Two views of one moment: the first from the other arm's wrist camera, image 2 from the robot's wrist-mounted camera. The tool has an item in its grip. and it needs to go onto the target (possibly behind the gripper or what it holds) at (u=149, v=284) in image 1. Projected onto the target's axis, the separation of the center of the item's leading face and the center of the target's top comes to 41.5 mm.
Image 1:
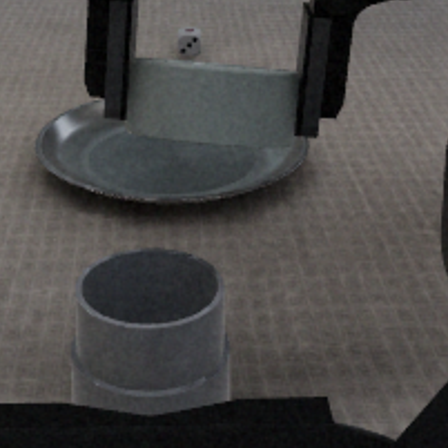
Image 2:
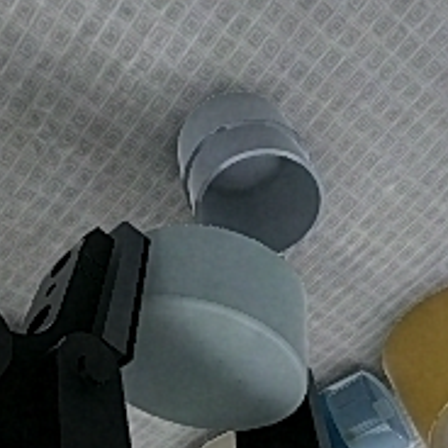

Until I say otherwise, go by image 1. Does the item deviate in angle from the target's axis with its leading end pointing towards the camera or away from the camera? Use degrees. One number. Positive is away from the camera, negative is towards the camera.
-18
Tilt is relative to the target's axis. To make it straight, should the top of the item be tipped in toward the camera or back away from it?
It should be tipped 18 degrees in toward the camera.
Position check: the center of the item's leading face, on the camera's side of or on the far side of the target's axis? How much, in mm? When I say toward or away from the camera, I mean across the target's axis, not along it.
15.4 mm to the far side
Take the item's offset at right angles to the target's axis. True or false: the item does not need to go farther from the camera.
True
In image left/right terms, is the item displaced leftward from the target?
No
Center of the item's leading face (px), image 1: [209, 136]
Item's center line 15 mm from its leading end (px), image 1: [213, 87]
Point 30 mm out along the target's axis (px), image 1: [148, 194]
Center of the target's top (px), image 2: [260, 209]
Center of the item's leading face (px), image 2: [204, 296]
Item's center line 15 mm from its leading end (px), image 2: [194, 347]
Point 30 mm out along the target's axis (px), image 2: [283, 265]
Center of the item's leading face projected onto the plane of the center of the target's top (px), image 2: [190, 211]
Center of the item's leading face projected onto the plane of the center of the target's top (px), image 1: [208, 258]
